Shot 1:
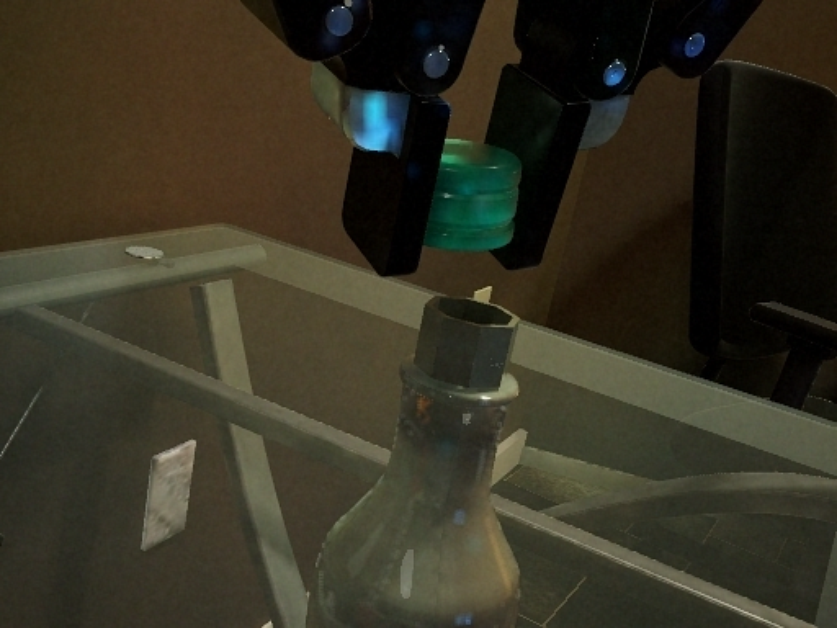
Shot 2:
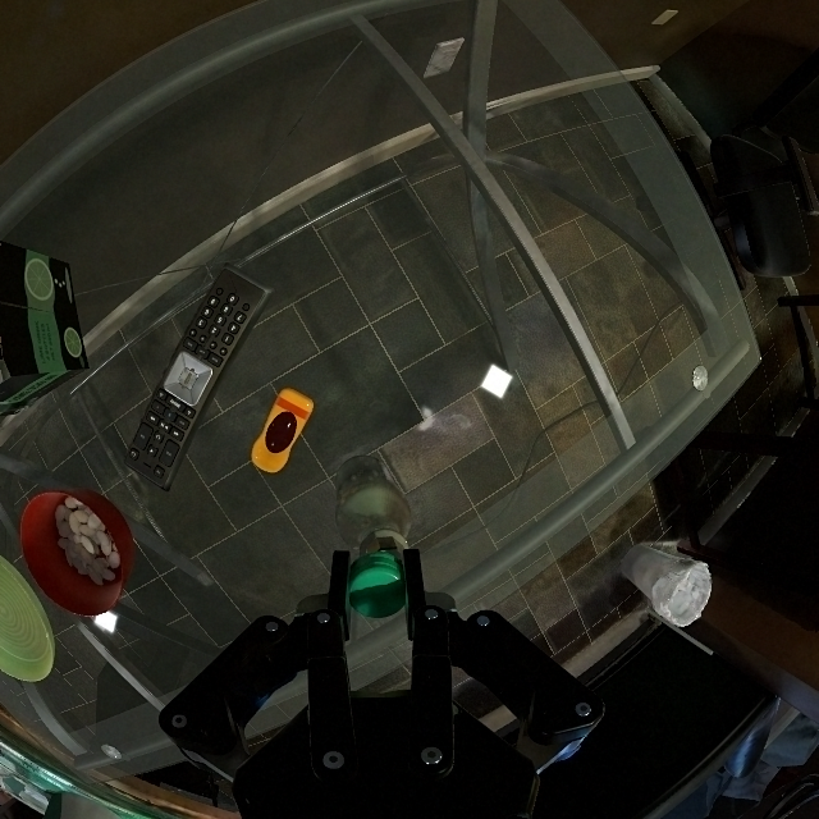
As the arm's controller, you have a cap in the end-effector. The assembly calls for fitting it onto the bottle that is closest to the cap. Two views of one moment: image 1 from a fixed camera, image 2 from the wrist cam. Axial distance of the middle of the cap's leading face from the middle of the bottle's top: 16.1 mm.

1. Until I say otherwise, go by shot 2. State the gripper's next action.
Swing the cap's back end 6.1° right, pivoting on its leading end. Shift the cap 7 mm right and 5 mm farther from the camera. Then push it straight on.
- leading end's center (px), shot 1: x=449, y=232
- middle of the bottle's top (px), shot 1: x=472, y=310
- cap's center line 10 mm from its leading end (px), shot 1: x=455, y=184
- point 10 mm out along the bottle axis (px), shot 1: x=482, y=266
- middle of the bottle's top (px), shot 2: x=388, y=565
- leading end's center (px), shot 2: x=377, y=575
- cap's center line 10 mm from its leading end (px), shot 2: x=377, y=587
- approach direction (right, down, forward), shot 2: [-0.19, -0.09, 0.98]
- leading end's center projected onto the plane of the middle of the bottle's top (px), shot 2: x=373, y=560
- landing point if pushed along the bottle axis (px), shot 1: x=435, y=305
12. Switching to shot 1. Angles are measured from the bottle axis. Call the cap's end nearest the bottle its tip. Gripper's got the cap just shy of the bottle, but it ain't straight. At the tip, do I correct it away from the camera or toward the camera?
Toward
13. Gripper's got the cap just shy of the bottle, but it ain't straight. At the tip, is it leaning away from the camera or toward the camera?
Away
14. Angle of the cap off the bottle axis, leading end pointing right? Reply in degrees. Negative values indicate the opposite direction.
+3.6
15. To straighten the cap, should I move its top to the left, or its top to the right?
Top to the right
